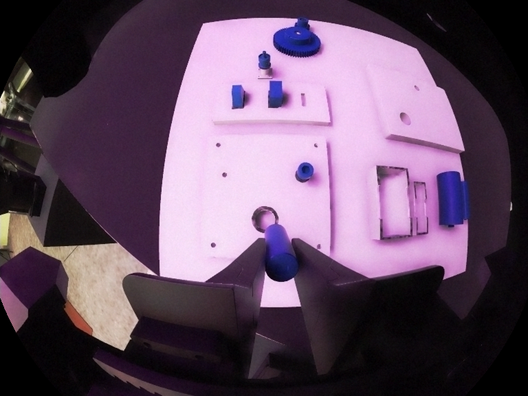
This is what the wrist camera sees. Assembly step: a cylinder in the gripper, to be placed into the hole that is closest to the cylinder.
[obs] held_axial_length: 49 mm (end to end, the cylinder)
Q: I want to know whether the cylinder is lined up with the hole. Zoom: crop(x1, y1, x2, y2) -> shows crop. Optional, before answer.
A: crop(240, 190, 340, 290)
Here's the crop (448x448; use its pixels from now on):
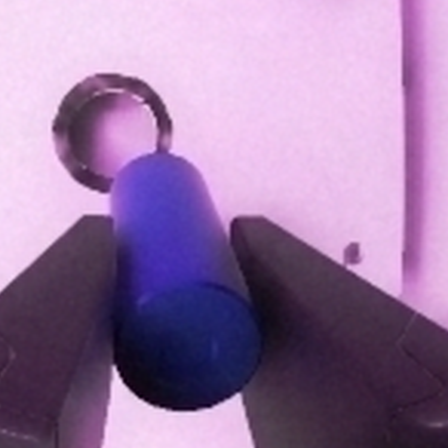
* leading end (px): [158, 200]
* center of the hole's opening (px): [112, 133]
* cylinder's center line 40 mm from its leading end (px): [181, 312]
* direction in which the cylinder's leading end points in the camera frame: [-0.01, -0.13, 0.99]
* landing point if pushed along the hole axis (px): [153, 193]
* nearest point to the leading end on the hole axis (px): [109, 128]
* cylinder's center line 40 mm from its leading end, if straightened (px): [171, 217]

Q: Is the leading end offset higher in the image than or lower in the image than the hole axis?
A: lower

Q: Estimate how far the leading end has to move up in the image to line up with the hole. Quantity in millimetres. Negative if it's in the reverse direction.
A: 11.1

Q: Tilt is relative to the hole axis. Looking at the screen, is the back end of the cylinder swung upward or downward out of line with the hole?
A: downward

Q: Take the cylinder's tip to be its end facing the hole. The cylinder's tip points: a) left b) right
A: a

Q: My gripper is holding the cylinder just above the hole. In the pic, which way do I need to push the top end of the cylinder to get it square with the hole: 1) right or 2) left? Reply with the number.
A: 2
